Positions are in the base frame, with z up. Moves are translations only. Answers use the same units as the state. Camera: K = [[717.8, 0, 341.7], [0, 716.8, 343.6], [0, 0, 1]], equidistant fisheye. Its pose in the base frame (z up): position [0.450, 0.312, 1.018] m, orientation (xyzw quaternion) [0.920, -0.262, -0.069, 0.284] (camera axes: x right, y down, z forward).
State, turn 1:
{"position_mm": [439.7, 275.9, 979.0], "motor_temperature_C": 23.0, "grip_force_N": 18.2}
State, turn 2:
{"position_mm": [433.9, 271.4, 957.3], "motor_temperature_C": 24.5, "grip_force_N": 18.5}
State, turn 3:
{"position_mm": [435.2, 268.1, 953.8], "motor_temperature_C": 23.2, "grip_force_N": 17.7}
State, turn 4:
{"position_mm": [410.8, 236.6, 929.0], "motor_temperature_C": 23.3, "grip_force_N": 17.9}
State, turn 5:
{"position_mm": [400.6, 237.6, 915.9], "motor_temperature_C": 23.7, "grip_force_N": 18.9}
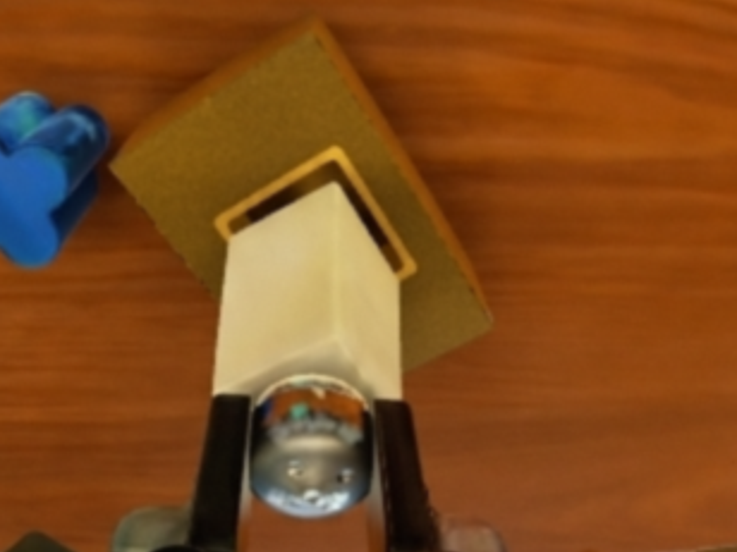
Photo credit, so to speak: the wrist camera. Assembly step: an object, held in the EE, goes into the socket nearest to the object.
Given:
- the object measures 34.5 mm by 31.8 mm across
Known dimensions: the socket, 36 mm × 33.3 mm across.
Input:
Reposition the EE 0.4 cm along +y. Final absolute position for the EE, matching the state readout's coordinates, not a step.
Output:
[400.6, 241.6, 915.9]
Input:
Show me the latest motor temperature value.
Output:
23.7 C
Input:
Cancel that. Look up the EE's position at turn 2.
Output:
[433.9, 271.4, 957.3]
